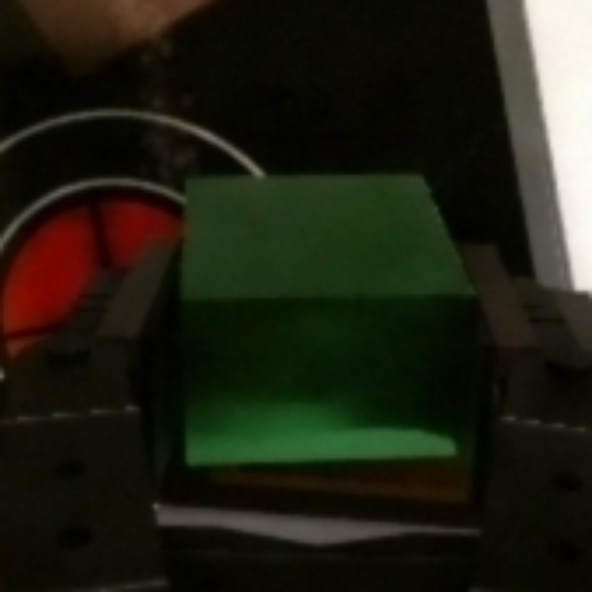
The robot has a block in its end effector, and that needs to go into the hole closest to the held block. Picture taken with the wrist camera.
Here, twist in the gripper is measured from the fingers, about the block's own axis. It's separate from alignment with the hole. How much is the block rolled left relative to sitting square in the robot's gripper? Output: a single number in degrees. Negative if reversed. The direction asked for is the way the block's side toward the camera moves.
-6
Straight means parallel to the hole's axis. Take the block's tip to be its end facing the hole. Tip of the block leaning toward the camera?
No
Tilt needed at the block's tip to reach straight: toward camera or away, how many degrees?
Toward, 2°
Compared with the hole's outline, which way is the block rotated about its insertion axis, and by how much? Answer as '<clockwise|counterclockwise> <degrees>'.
counterclockwise 6
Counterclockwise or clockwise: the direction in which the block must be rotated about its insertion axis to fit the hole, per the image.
clockwise
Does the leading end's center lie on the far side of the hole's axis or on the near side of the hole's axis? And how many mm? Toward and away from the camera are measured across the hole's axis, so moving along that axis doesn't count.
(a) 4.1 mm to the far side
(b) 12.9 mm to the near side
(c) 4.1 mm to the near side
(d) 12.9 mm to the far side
c
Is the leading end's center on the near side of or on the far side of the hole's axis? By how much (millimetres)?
near side, 4.1 mm
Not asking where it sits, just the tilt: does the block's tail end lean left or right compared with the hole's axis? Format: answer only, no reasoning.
left
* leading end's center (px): [311, 380]
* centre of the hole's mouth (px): [368, 399]
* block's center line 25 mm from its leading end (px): [315, 234]
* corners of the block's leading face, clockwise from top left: [190, 318], [410, 312], [458, 456], [185, 466]
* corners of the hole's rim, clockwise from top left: [250, 324], [479, 342], [516, 493], [229, 471]
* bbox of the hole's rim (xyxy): [229, 324, 516, 493]
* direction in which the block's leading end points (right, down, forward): [-0.02, 0.91, 0.42]
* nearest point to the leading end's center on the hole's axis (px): [371, 372]
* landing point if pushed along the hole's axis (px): [308, 407]
